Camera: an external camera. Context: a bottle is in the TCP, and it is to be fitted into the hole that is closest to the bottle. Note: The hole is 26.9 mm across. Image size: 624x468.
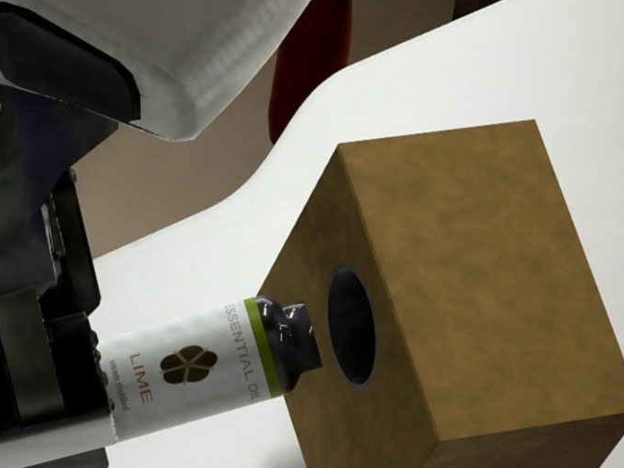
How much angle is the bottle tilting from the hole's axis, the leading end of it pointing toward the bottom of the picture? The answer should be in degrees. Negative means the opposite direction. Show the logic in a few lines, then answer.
Leading end at (312, 333)
30 mm back along its center line: (187, 369)
If it were straight, that would be at (191, 350)
The difference has a component of 17.9 px toward the bottom of the picture
At about 4.39 px/mm, that's 17.9 / 4.39 = 4.1 mm
Its rear end leans asin(4.1 / 30) = 8° that way, so its leading end points toward the top of the picture
So: -8

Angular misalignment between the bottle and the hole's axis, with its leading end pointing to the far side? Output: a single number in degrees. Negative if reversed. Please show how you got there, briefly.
If it were straight, the bottle would be seen about 68° from end-on
It's seen about 88° from end-on
Its rear end leans 88 - 68 = 20° to the far side, so its leading end points to the near side
So: -20

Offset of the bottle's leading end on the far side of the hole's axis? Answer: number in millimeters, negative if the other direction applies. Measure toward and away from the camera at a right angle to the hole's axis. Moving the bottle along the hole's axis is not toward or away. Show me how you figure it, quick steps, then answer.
Leading end at (312, 333), hole at (351, 326)
Gap along the axis ≈ 9.5 mm
Pushed straight in, it lands at (350, 328)
Its miss has a component of 0.9 px to the far side
Scale that way ≈ 1.67 px/mm
Offset = 0.9 / 1.67 = 0.5 mm
So: +0.5
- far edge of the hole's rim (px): (329, 329)
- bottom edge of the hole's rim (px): (359, 384)
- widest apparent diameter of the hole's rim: 116 px
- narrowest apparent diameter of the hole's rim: 45 px
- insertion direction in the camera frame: [0.93, -0.12, 0.35]
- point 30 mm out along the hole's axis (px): (230, 343)
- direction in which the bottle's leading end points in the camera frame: [0.96, -0.27, 0.00]
